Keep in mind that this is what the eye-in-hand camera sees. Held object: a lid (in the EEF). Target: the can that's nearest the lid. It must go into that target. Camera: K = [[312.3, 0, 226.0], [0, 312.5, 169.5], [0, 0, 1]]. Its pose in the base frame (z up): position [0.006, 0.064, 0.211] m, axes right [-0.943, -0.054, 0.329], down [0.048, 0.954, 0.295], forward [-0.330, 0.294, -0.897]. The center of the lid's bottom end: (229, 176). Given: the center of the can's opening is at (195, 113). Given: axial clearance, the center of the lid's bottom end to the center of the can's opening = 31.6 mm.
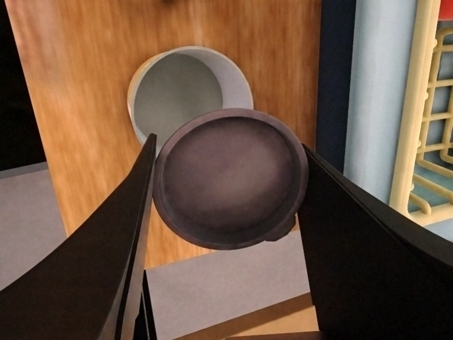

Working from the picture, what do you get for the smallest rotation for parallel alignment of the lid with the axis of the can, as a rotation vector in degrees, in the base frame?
[8, -11, 0]
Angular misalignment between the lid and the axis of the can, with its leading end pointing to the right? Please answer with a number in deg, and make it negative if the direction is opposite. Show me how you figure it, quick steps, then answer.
Leading end at (229, 176)
10 mm back along its center line: (232, 186)
If it were straight, that would be at (237, 183)
The difference has a component of 4.4 px to the left
At about 2.25 px/mm, that's 4.4 / 2.25 = 2.0 mm
Its tail end leans asin(2.0 / 10) = 12° that way, so its leading end points to the right
So: 12
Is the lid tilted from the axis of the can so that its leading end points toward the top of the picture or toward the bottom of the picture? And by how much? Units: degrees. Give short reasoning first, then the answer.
Leading end at (229, 176)
10 mm back along its center line: (232, 186)
If it were straight, that would be at (237, 183)
The difference has a component of 2.7 px toward the bottom of the picture
At about 2.23 px/mm, that's 2.7 / 2.23 = 1.2 mm
Its tail end leans asin(1.2 / 10) = 7° that way, so its leading end points toward the top of the picture
So: up, 7°
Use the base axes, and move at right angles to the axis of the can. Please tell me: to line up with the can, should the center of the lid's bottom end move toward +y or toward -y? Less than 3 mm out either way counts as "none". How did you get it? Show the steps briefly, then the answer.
Move to the right ≈ -6.7 mm, along [-1.00, -0.06, 0.00]
Move toward the bottom of the picture ≈ -24.2 mm, along [-0.06, 1.00, 0.00]
y: -6.7 × -0.06 + -24.2 × 1.0 = -23.8 mm
So: -y
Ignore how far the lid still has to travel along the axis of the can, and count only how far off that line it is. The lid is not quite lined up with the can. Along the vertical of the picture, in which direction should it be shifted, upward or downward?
Upward
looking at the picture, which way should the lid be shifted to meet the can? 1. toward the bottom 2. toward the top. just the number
2
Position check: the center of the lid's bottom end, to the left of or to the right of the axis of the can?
right
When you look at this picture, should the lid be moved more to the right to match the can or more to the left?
left
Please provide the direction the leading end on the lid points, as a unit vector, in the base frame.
[-0.19, -0.13, -0.97]
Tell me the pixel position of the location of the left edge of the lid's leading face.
(161, 177)
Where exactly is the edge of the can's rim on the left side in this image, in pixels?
(133, 115)
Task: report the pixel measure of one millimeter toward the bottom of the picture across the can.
2.0
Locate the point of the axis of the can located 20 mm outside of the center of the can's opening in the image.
(206, 118)
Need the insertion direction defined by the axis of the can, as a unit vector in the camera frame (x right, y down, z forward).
[-0.33, -0.30, 0.90]
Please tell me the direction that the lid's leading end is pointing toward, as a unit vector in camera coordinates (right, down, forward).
[-0.13, -0.42, 0.90]
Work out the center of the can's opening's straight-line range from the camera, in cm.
16.2 cm
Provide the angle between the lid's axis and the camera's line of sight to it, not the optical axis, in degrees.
28°
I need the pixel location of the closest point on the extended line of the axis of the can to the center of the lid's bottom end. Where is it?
(214, 123)
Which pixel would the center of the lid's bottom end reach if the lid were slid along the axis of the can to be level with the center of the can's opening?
(209, 157)
